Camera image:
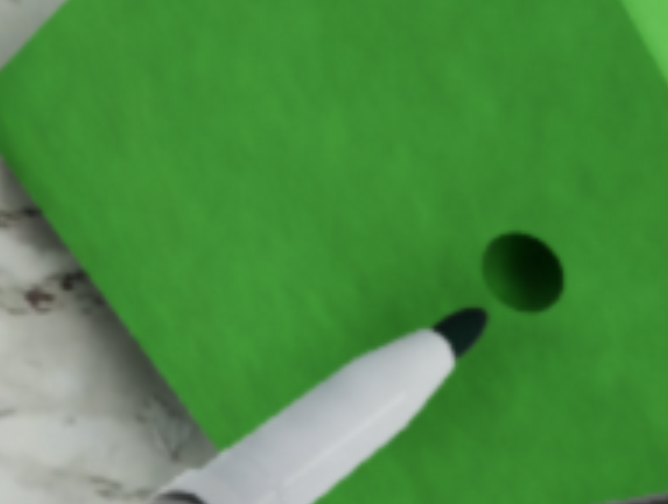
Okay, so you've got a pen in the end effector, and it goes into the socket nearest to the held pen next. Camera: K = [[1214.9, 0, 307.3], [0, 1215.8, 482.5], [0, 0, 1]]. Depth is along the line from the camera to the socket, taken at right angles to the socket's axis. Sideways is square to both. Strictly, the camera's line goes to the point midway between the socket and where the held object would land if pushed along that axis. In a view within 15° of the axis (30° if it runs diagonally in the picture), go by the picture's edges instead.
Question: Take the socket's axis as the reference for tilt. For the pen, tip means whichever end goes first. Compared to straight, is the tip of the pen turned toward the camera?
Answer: Yes
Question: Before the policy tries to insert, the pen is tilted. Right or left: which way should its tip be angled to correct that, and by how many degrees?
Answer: Left, 9 degrees
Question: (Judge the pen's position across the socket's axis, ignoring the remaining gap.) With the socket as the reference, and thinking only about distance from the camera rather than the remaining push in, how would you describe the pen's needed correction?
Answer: Closer to the camera
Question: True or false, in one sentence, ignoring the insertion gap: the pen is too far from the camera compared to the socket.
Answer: True, it is too far from the camera.
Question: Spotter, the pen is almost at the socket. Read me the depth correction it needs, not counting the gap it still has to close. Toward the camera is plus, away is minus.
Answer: +4 mm
